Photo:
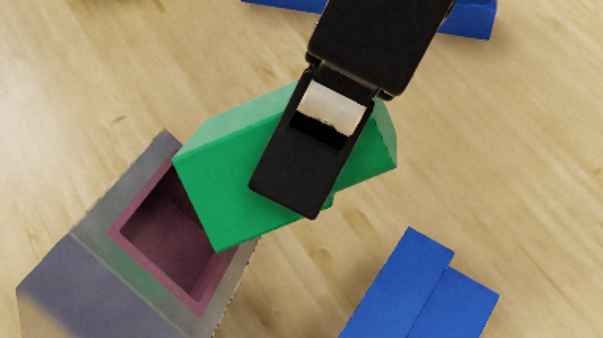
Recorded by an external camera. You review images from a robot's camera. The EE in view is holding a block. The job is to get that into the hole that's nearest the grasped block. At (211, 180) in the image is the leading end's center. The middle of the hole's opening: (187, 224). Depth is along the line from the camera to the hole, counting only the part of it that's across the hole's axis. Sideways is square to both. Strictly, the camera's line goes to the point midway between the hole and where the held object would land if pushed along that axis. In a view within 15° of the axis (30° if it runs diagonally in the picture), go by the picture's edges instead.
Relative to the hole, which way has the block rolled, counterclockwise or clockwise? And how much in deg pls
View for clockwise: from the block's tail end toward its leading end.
clockwise, 3°

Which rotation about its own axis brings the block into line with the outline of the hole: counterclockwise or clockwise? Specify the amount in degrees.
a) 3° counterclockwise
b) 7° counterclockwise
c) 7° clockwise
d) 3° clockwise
a

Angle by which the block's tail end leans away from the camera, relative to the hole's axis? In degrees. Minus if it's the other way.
10

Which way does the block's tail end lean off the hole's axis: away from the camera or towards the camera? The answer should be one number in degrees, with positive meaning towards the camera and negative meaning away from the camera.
-10

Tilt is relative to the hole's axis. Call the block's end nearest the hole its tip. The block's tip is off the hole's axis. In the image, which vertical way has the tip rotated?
Up

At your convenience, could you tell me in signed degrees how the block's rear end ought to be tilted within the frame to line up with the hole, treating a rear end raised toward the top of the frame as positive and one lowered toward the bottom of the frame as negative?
+22°

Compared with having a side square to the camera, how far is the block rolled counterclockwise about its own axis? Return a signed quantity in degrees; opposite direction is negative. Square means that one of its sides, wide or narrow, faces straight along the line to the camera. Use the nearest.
9

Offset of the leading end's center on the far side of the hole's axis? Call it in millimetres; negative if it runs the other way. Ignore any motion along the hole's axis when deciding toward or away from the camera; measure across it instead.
2.1
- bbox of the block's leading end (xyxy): [170, 118, 244, 254]
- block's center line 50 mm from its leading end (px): (354, 121)
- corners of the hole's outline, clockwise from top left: (177, 157), (244, 219), (198, 303), (118, 231)
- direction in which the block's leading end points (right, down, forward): [-0.91, 0.38, 0.16]
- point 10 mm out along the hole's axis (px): (206, 205)
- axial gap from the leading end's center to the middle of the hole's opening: 16.2 mm
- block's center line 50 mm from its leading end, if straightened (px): (316, 75)
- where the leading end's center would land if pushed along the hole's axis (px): (179, 212)
